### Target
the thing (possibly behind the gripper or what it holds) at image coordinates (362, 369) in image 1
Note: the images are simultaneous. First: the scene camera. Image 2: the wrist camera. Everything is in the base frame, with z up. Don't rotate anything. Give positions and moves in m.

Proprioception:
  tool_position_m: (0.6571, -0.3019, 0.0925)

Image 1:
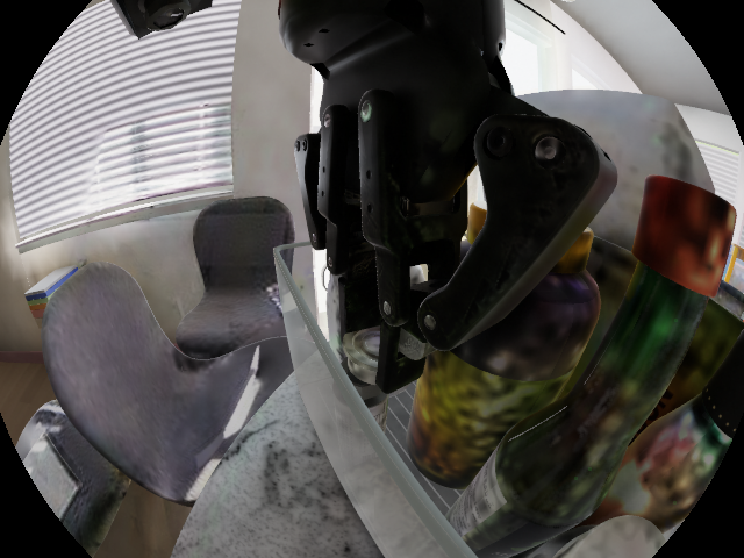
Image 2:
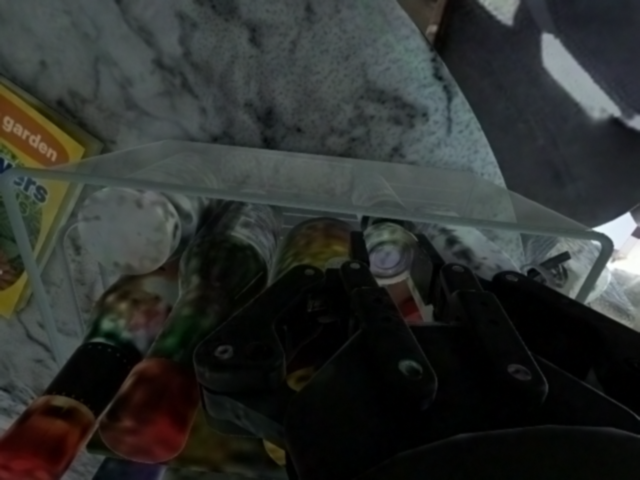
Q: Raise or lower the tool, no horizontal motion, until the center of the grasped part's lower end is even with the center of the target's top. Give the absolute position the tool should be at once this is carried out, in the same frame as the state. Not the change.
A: (0.6571, -0.3019, 0.0904)
